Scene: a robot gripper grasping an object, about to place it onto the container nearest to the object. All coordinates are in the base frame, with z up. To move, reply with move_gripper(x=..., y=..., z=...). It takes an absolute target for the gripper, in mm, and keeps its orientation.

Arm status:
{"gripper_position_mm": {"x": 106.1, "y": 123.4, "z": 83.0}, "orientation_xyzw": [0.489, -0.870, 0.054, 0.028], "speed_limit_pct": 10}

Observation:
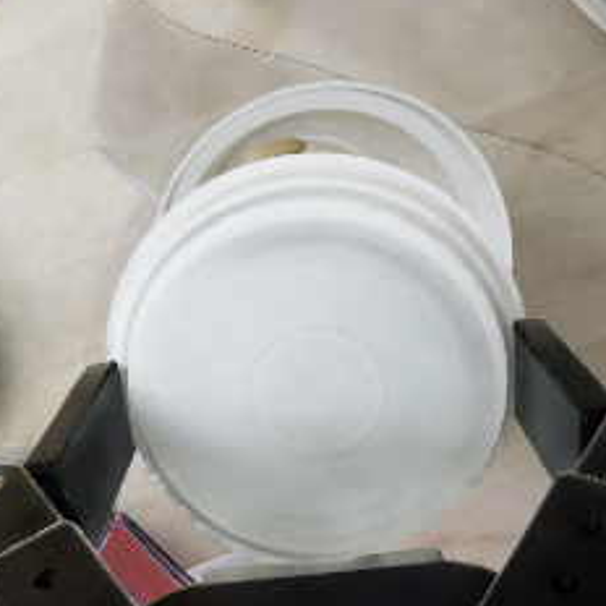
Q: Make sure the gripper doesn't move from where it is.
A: move_gripper(x=106.1, y=123.4, z=83.0)
